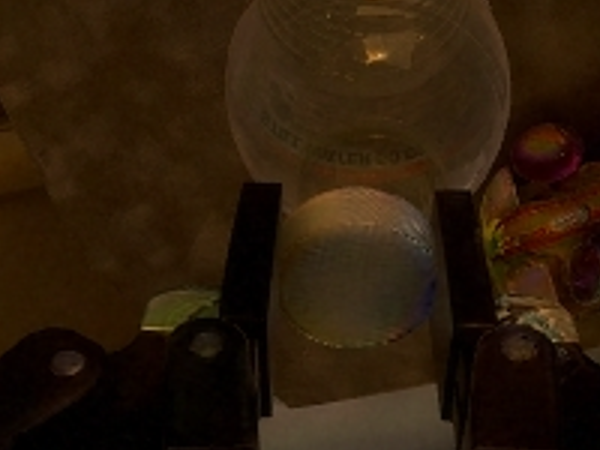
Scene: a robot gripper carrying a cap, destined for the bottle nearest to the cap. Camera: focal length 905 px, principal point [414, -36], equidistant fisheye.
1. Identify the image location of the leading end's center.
[356, 253]
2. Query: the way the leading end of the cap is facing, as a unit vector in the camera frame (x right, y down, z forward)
[-0.07, -0.34, 0.94]
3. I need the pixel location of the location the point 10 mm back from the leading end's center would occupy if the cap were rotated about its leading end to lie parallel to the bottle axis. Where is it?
[356, 293]
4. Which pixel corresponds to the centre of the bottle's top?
[372, 225]
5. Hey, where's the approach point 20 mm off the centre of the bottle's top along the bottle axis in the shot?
[375, 302]
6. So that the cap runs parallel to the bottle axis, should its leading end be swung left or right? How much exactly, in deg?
0°
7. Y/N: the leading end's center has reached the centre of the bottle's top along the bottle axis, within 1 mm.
no
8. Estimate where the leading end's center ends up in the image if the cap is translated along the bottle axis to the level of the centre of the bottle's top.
[355, 226]
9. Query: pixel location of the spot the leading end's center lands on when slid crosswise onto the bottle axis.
[373, 253]
